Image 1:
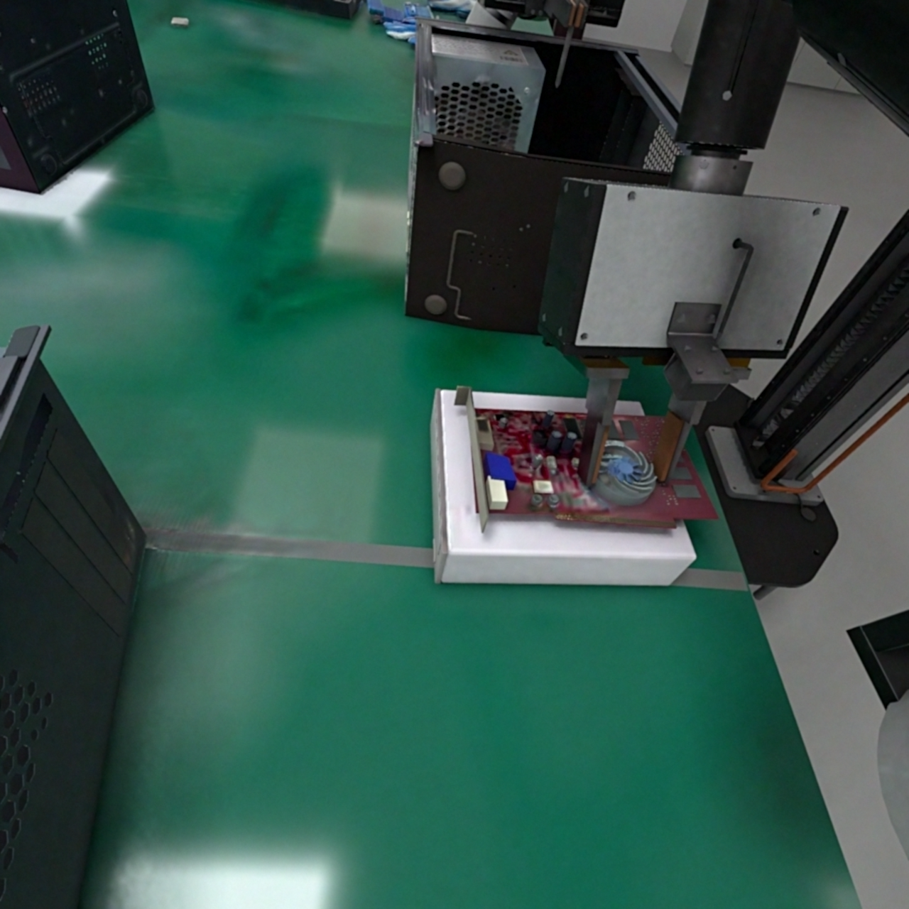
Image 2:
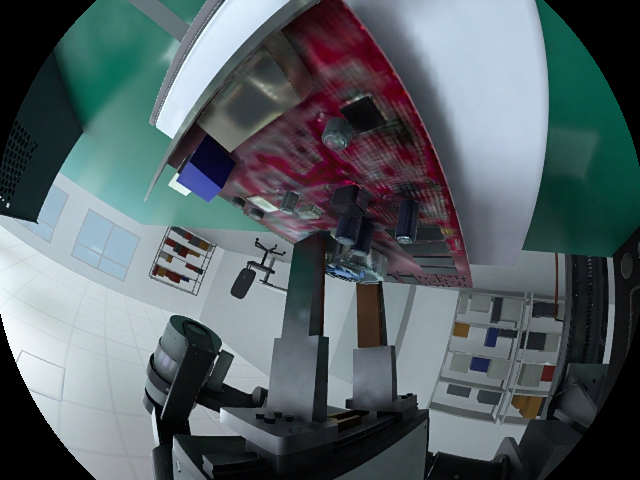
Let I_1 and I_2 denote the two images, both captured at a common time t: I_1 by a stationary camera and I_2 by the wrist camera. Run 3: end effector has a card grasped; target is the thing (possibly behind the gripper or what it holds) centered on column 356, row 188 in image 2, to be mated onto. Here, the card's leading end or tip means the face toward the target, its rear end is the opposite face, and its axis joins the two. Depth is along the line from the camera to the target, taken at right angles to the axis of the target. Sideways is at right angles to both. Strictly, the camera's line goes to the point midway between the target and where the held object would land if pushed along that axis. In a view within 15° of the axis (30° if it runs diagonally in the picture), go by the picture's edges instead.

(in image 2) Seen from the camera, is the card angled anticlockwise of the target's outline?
Yes

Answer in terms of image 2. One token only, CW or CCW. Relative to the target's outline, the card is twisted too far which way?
CCW

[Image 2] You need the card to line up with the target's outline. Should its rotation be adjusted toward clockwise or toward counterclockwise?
It should be adjusted toward clockwise.

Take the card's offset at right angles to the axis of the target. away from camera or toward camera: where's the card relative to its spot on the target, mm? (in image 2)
away from camera, 16.8 mm

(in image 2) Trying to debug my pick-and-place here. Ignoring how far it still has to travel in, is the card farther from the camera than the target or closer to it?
Farther

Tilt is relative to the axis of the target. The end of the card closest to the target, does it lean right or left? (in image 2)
It leans left.

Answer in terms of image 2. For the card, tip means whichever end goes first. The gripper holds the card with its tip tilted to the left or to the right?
The tip is tilted to the left.
